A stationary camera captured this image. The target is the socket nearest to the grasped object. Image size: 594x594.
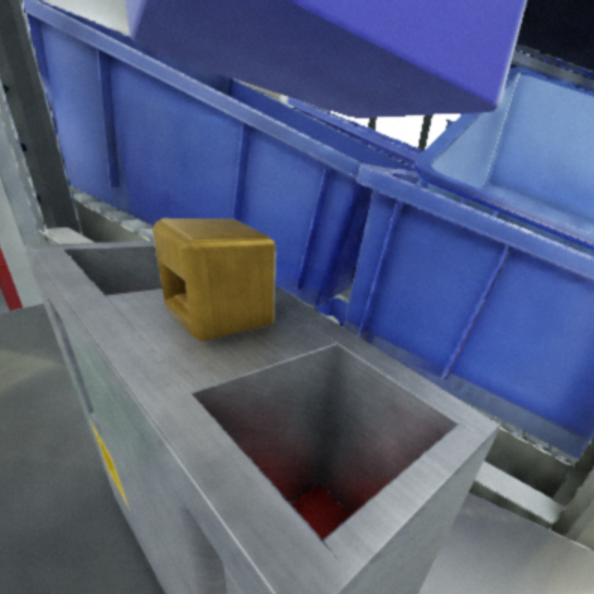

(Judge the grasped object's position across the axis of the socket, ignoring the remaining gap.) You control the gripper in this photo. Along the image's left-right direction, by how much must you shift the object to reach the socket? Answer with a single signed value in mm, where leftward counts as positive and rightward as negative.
-10.0 mm

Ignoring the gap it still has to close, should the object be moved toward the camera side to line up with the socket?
Yes

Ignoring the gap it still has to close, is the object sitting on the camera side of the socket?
No

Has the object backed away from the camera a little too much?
Yes

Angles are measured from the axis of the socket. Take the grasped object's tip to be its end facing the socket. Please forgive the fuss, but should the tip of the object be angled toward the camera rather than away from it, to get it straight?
No
